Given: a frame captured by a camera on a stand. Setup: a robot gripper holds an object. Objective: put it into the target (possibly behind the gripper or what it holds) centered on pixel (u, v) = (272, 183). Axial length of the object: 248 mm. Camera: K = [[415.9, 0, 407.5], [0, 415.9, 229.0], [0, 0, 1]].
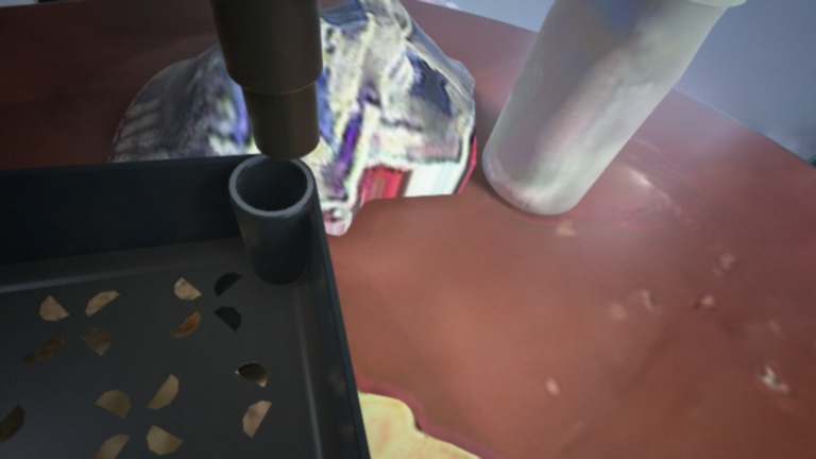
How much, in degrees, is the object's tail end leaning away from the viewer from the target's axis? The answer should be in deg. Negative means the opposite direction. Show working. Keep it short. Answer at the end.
If it were straight, the object would be seen about 44° from end-on
It's seen about 49° from end-on
Its tail end leans 49 - 44 = 5° away from the viewer, so its lower end points toward the viewer
Answer: 5
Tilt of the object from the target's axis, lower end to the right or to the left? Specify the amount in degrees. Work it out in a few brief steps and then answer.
Lower end at [288, 139]
20 mm back along its center line: [273, 52]
If it were straight, that would be at [282, 57]
The difference has a component of 8.6 px to the left
At about 5.96 px/mm, that's 8.6 / 5.96 = 1.4 mm
Its tail end leans asin(1.4 / 20) = 4° that way, so its lower end points to the right
Answer: 4° right
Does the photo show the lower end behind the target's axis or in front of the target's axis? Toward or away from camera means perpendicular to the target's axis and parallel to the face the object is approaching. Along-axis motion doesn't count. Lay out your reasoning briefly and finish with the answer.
Lower end at [288, 139], target at [272, 183]
Gap along the axis ≈ 5.7 mm
Pushed straight in, it lands at [289, 158]
Its miss has a component of 24.6 px away from the viewer
Scale that way ≈ 3.5 px/mm
Offset = 24.6 / 3.5 = 7.0 mm
Answer: Behind
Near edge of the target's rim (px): [274, 210]
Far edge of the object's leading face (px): [286, 119]
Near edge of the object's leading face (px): [290, 162]
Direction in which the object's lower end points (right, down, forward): [-0.10, 0.60, 0.79]
